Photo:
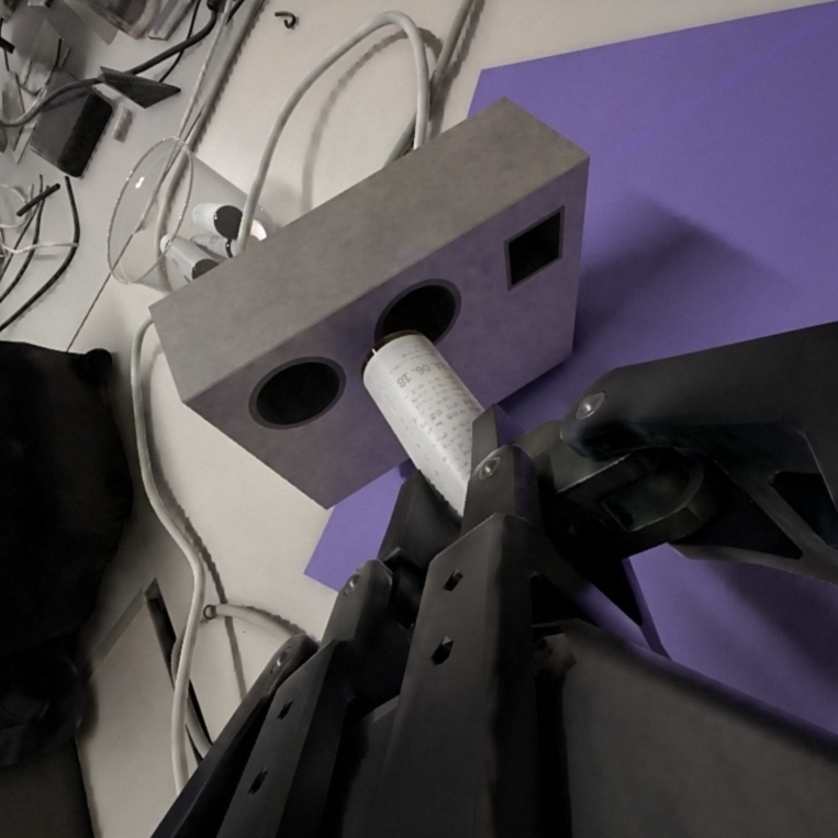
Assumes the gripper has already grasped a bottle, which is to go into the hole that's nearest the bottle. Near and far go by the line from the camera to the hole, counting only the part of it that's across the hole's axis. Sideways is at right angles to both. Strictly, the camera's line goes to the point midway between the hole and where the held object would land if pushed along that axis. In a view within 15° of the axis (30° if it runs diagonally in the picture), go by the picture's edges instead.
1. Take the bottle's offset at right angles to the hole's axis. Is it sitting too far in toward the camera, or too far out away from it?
Too far in toward the camera
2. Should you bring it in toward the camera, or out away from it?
Out away from it
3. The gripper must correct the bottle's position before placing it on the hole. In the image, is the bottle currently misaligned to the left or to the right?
To the left
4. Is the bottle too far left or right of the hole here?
left
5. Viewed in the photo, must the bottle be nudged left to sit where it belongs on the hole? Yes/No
No
